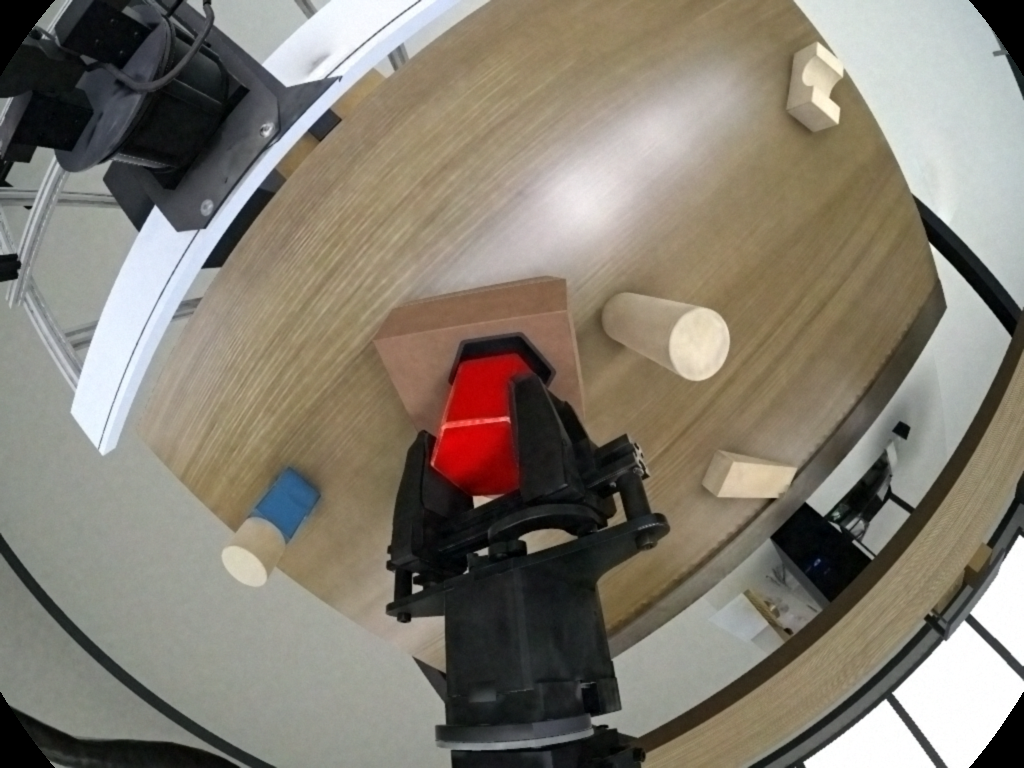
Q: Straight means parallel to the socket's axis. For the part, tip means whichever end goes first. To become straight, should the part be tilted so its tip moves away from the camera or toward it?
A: It should be tilted so its tip moves toward the camera.
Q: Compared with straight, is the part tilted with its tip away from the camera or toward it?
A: It's tilted with its tip away from the camera.
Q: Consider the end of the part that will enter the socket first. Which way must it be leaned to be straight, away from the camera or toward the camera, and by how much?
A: Toward the camera, 5°
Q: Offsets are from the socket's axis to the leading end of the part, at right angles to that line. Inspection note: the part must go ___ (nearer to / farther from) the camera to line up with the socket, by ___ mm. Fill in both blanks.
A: Nearer to, 2 mm
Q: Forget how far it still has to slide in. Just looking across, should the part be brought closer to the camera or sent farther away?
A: closer
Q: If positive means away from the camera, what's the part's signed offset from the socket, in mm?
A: +2 mm
